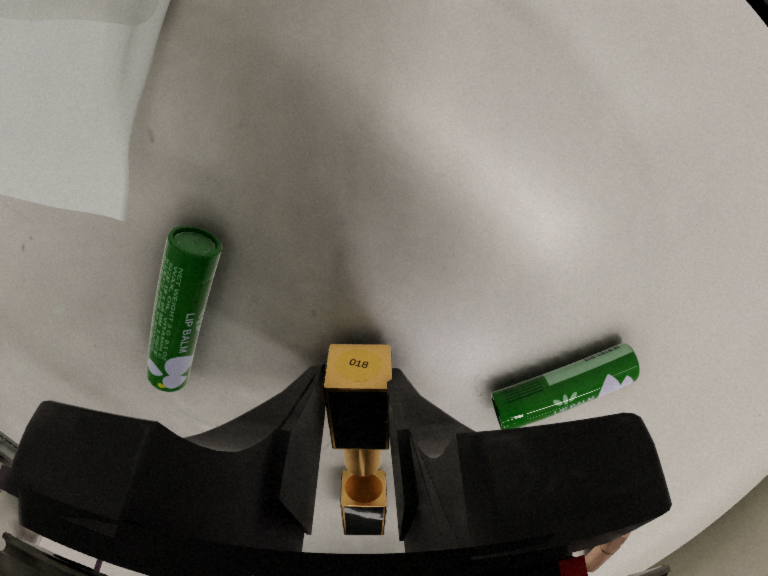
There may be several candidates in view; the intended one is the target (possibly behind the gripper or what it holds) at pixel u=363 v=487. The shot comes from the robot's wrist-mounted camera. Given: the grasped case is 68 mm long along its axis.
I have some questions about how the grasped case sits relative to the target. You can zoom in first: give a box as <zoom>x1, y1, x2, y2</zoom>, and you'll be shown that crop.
<zoom>250, 360, 460, 570</zoom>
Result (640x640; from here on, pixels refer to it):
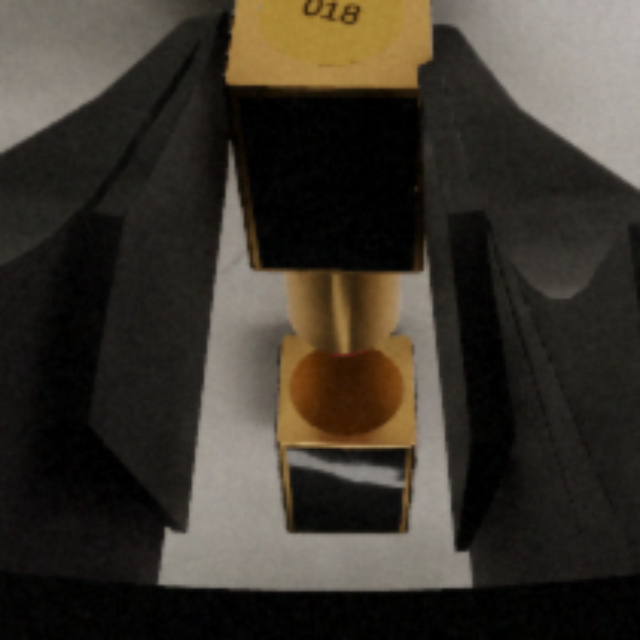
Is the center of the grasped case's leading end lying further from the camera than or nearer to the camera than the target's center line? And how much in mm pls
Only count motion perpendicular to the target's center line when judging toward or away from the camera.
nearer, 1 mm
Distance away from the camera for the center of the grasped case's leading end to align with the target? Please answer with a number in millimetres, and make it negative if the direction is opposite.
1
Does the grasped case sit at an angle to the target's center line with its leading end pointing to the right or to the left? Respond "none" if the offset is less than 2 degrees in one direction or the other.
none
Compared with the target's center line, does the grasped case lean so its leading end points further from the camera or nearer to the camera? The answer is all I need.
further
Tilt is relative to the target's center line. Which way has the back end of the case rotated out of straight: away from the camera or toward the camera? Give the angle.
Toward the camera, 4°
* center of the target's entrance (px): (346, 388)
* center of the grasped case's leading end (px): (344, 324)
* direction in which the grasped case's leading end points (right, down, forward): [-0.02, 0.85, 0.53]
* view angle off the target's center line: 32 degrees
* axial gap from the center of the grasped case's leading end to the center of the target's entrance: 20 mm
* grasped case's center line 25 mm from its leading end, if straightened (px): (344, 223)
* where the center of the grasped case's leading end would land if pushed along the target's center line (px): (344, 391)
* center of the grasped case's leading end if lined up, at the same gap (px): (346, 320)
